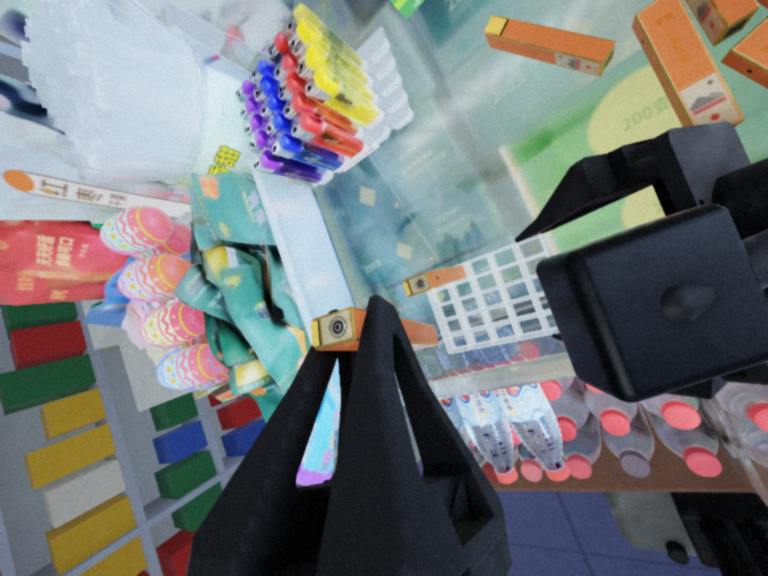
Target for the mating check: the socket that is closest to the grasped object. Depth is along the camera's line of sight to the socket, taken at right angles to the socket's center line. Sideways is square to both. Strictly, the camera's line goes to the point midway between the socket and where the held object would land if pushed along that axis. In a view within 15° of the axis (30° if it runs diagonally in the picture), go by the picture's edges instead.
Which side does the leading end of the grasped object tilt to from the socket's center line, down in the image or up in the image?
down
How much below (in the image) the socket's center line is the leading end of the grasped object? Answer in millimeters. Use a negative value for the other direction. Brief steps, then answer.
Leading end at [423, 338], socket at [466, 307]
Gap along the axis ≈ 83.4 mm
Pushed straight in, it lands at [467, 310]
Its miss has a component of 3.6 px down in the image
Scale that way ≈ 1.25 px/mm
Offset = 3.6 / 1.25 = 2.9 mm
Answer: 2.9
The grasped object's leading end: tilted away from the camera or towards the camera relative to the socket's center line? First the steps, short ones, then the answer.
Leading end at [423, 338]
50 mm back along its center line: [379, 333]
If it were straight, that would be at [372, 369]
The difference has a component of 19.6 px towards the camera
At about 1.8 px/mm, that's 19.6 / 1.8 = 10.9 mm
Its back end leans asin(10.9 / 50) = 13° that way, so its leading end points away from the camera
Answer: away
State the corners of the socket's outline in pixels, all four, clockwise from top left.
[453, 302], [474, 296], [479, 311], [458, 317]
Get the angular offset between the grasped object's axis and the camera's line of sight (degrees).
22°
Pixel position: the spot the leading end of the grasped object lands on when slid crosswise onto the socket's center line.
[421, 333]
